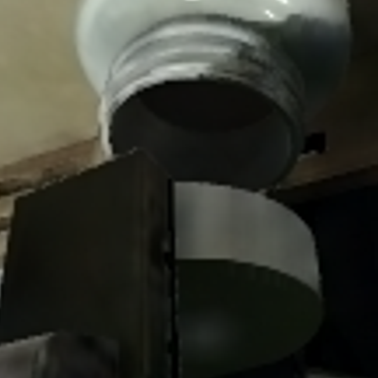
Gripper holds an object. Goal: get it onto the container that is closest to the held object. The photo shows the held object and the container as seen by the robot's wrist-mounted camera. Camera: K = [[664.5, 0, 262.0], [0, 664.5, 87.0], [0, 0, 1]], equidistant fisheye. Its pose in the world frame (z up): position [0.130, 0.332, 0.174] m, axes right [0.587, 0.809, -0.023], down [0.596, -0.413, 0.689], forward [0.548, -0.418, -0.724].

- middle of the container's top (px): (199, 145)
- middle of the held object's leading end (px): (182, 264)
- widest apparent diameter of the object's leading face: 265 px
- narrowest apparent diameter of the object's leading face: 141 px
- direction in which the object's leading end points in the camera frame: [-0.11, -0.68, 0.72]
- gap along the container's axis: 24 mm
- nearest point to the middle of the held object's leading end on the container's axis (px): (186, 264)
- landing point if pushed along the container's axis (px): (196, 145)

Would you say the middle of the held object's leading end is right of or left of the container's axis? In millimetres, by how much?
left, 1 mm

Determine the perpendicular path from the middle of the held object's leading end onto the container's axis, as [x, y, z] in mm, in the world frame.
[0.4, 0.5, 0.0]

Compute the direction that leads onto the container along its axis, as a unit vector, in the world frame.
[0.00, 0.00, -1.00]

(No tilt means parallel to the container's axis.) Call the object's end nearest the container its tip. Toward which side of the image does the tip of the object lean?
Left

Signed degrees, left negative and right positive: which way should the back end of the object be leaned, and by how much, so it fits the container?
-7°
